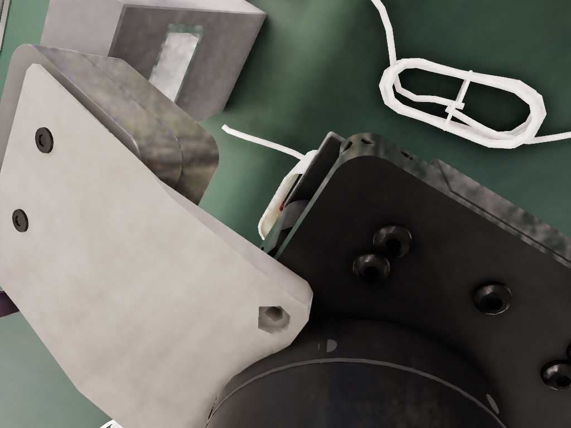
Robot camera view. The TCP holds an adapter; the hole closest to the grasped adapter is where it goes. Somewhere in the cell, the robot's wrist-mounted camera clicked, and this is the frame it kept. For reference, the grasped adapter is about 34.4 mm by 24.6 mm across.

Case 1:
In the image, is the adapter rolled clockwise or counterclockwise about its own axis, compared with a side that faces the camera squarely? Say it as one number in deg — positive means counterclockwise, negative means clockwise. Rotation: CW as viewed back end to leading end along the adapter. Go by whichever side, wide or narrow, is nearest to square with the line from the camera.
31
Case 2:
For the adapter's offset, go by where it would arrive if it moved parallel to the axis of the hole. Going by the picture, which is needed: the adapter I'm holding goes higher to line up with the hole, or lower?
higher
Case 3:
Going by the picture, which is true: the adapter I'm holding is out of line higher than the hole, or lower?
lower
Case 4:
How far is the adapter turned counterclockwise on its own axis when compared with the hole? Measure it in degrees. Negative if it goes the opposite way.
7
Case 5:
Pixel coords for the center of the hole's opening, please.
[169, 76]
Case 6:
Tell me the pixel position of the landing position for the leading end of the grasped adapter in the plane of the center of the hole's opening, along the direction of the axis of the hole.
[151, 106]
